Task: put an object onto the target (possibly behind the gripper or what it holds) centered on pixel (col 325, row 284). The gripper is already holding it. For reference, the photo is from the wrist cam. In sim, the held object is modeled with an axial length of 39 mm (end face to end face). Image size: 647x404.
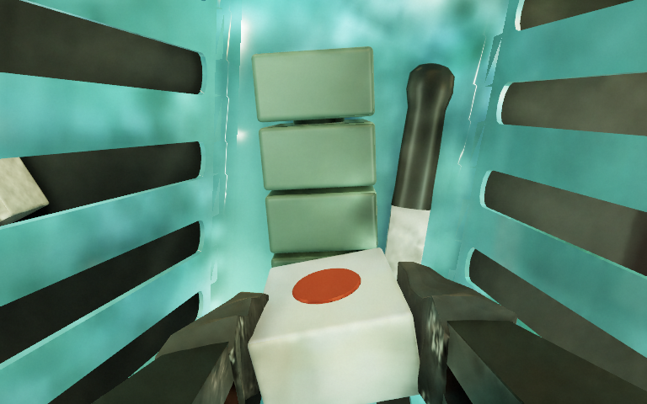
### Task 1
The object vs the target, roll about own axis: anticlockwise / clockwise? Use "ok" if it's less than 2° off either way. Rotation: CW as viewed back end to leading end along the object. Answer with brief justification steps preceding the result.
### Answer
Across its leading end, its midline runs from (276, 296) to (386, 275)
Matched to the target, that would run from (275, 289) to (386, 282)
So it's rolled about 8° anticlockwise
=> anticlockwise

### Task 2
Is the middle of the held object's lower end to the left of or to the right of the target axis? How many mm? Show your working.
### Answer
Leading end at (331, 286), target at (325, 284)
Gap along the axis ≈ 6.7 mm
Pushed straight on, it lands at (331, 276)
Its miss has a component of 5.5 px to the right
Scale that way ≈ 3.0 px/mm
Offset = 5.5 / 3.0 = 1.8 mm
=> right, 1.8 mm

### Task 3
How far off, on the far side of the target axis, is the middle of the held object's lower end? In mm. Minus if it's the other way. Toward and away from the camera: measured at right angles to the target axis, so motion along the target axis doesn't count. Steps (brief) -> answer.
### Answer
Leading end at (331, 286), target at (325, 284)
Gap along the axis ≈ 6.7 mm
Pushed straight on, it lands at (331, 276)
Its miss has a component of 8.5 px nearer to the camera
Scale that way ≈ 2.76 px/mm
Offset = 8.5 / 2.76 = 3.1 mm
=> -3.1

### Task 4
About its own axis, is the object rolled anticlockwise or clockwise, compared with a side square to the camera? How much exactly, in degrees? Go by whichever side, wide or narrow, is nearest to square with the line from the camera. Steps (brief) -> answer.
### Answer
Across its leading end, its midline runs from (276, 296) to (386, 275)
Square to the camera, that would run from (275, 290) to (386, 281)
So it's rolled about 7° anticlockwise
=> anticlockwise, 7°

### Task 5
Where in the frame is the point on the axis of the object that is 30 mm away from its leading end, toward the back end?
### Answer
(335, 344)

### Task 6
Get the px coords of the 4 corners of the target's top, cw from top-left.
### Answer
(269, 259), (378, 254), (380, 309), (275, 313)

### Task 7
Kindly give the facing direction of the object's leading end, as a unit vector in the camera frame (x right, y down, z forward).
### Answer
[-0.02, -0.24, 0.97]

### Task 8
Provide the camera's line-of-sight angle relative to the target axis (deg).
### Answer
27°

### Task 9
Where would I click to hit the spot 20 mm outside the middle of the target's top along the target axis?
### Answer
(323, 317)

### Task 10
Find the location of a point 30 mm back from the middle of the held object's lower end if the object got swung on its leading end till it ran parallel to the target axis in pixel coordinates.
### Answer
(329, 344)

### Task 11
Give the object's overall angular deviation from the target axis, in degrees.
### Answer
3°
